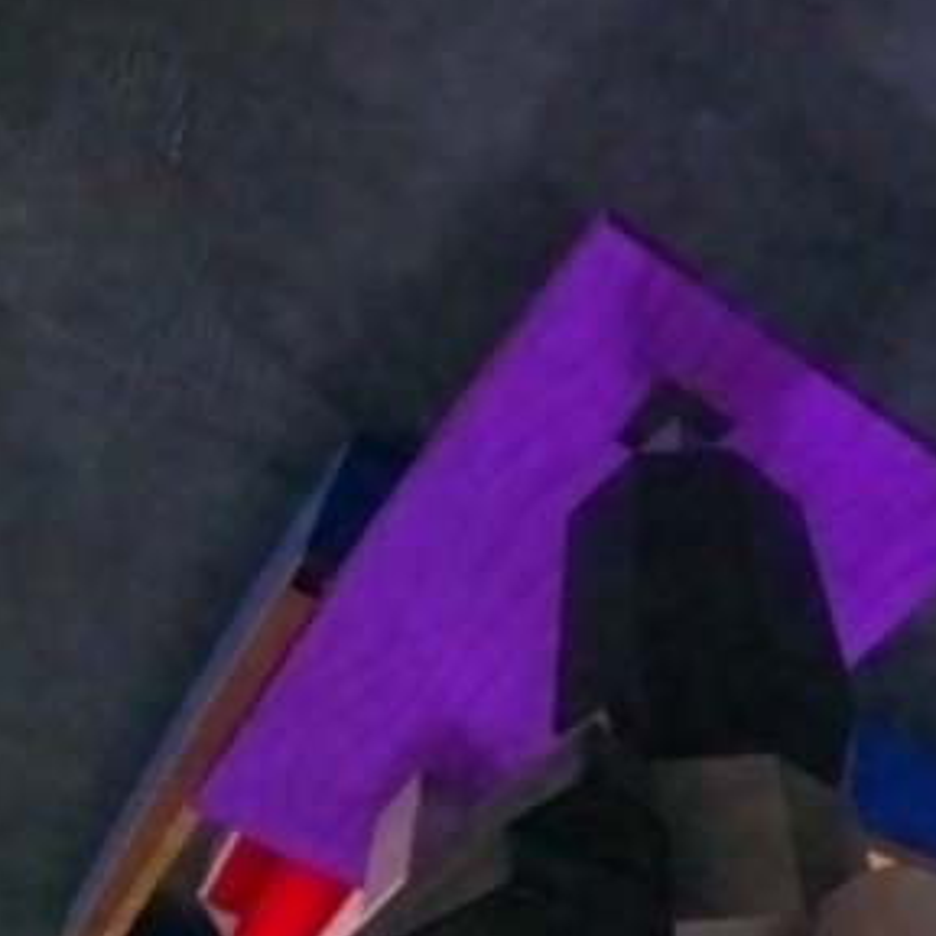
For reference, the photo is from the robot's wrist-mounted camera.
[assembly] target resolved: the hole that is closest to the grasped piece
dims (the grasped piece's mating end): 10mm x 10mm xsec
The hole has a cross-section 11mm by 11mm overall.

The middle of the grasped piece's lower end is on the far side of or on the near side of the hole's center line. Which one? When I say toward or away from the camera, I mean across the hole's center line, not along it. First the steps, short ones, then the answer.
Leading end at [676, 447], hole at [674, 431]
Gap along the axis ≈ 1.1 mm
Pushed straight in, it lands at [676, 443]
Its miss has a component of 12.4 px to the far side
Scale that way ≈ 6.52 px/mm
Offset = 12.4 / 6.52 = 1.9 mm
Final answer: Far side
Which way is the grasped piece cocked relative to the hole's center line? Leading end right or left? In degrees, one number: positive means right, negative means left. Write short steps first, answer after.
Leading end at [676, 447]
50 mm back along its center line: [701, 704]
If it were straight, that would be at [700, 715]
The difference has a component of 1.4 px right
At about 10.69 px/mm, that's 1.4 / 10.69 = 0.1 mm
Its rear end leans asin(0.1 / 50) = 0° that way
Final answer: 0
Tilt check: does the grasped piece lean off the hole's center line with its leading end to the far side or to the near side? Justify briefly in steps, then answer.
If it were straight, the grasped piece would be seen about 31° from end-on
It's seen about 29° from end-on
Its rear end leans 31 - 29 = 2° to the near side, so its leading end points to the far side
Final answer: Far side
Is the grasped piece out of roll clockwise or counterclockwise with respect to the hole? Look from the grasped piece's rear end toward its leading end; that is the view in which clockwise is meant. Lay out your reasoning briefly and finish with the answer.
Across its leading end, its midline runs from [655, 467] to [697, 427]
Matched to the hole, that would run from [658, 468] to [695, 425]
So it's rolled about 6° clockwise
Final answer: Clockwise
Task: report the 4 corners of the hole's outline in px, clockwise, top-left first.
[666, 375], [736, 422], [682, 483], [613, 439]
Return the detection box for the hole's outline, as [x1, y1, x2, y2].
[613, 375, 736, 483]
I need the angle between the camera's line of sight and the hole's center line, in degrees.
30°
